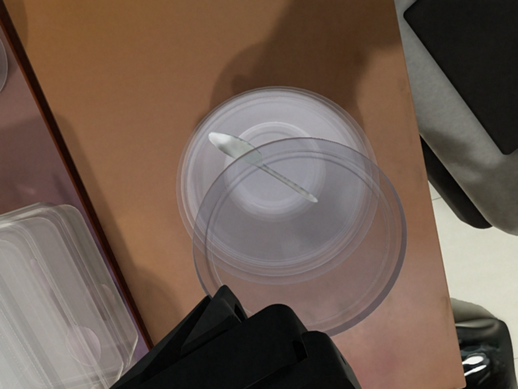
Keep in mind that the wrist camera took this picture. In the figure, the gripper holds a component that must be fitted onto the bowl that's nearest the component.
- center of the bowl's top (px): x=276, y=194
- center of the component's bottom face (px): x=299, y=243
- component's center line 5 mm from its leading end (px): x=300, y=247
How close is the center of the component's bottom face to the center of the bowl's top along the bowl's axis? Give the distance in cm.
Unclear when looking along the axis: roughly 0 to 1.6 cm. A side view would settle it.
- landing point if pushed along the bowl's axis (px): x=298, y=239
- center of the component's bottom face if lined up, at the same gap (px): x=277, y=196
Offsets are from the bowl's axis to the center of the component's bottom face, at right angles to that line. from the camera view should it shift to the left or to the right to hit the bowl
to the left
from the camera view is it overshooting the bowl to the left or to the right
to the right
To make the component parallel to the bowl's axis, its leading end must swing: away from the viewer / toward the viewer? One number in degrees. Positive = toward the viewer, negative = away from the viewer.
1
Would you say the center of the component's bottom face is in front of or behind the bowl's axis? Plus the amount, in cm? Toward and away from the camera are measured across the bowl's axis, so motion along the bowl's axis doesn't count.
3.0 cm behind
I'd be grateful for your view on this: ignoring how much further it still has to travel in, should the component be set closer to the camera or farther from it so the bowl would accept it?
closer
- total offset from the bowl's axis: 3.0 cm
